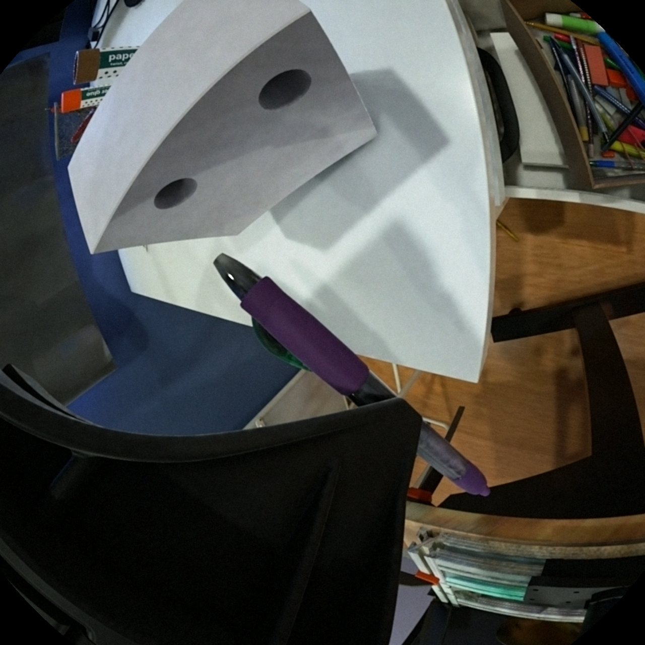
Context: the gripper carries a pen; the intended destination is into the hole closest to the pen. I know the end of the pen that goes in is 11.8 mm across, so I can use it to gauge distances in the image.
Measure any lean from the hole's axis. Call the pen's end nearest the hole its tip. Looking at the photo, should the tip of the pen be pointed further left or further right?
It should be pointed further right.
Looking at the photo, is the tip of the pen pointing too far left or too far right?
It's pointing too far left.
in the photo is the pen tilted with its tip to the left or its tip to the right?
left
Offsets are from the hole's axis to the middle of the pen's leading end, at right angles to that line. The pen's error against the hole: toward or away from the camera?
Toward
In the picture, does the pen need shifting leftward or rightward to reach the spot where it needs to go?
It needs shifting leftward.
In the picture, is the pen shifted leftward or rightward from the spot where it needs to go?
It's shifted rightward.
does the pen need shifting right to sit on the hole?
no
